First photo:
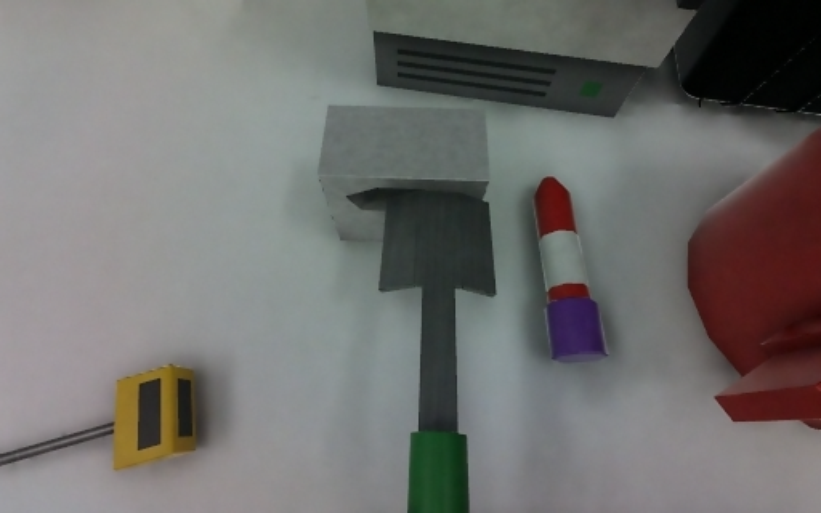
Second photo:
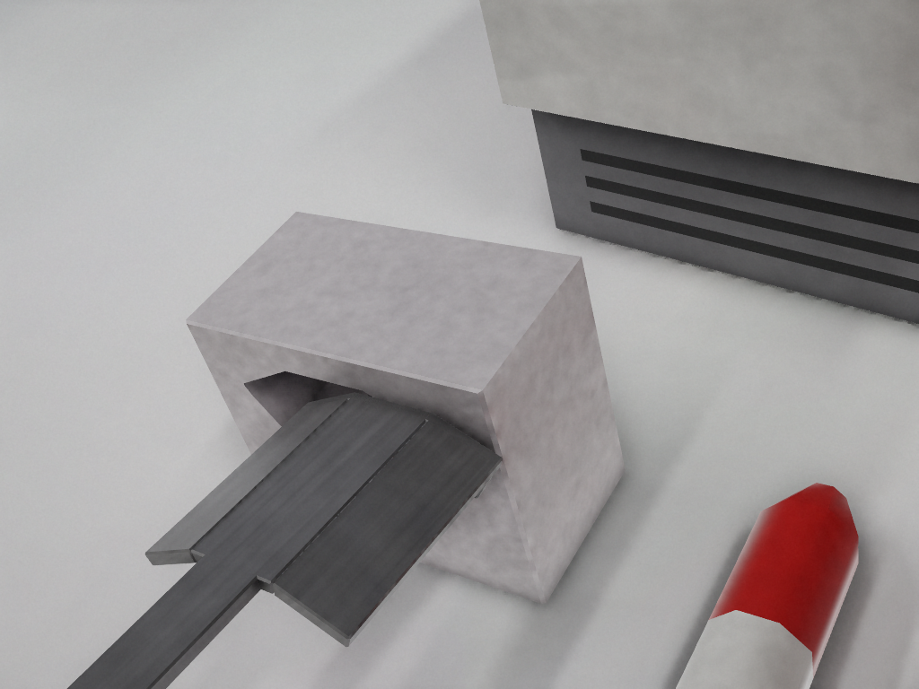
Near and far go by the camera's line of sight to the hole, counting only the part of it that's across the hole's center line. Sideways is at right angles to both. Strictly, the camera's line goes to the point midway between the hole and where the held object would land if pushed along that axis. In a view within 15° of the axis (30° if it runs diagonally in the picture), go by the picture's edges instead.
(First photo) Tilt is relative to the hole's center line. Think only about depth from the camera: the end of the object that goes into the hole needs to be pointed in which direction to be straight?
Toward the camera
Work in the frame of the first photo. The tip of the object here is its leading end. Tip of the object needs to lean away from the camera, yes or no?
No
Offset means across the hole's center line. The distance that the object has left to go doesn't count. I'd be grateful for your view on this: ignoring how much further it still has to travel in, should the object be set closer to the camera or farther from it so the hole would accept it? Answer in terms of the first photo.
farther
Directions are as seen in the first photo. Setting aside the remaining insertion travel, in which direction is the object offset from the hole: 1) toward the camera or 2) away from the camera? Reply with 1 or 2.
1
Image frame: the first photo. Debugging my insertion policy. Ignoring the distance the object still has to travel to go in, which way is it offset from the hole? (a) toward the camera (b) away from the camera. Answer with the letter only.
a
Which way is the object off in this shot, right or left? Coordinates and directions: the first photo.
It's off to the right.
